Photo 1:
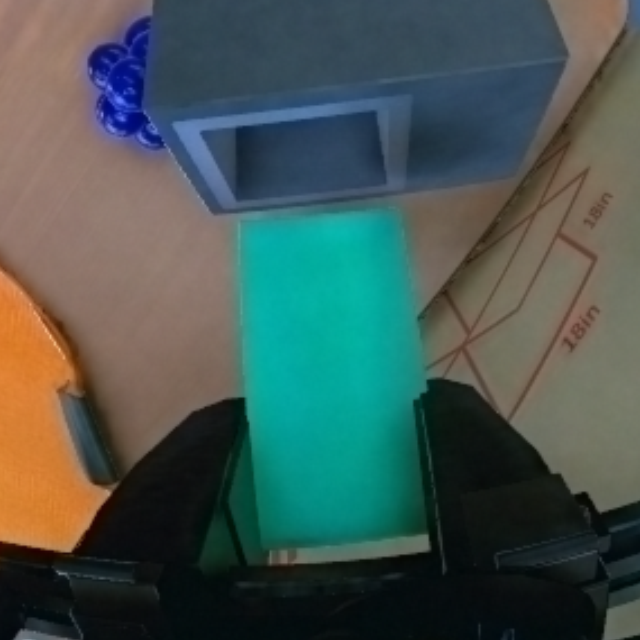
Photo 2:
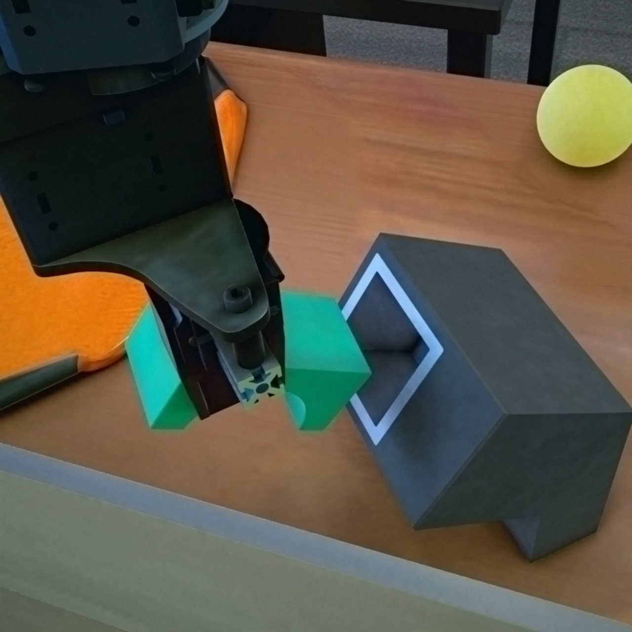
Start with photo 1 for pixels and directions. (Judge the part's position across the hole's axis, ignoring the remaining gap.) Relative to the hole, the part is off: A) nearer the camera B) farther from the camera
B
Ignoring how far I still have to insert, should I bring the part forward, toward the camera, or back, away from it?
I should bring it forward.
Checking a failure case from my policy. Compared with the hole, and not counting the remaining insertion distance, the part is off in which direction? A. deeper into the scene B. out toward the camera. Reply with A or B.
A
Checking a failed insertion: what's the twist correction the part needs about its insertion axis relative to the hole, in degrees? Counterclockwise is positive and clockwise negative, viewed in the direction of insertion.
5°
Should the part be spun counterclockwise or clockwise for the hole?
Counterclockwise
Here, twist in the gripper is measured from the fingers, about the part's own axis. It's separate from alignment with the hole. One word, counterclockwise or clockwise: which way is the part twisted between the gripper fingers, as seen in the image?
clockwise
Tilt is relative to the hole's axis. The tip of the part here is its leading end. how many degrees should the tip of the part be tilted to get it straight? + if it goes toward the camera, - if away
+3°
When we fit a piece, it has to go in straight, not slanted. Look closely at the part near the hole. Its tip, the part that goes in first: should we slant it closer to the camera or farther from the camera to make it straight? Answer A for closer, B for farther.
A
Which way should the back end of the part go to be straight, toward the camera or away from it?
Away from the camera, by 3°.
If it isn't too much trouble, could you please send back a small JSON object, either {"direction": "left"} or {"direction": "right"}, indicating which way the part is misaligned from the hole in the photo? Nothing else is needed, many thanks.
{"direction": "right"}
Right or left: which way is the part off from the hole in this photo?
It's off to the right.
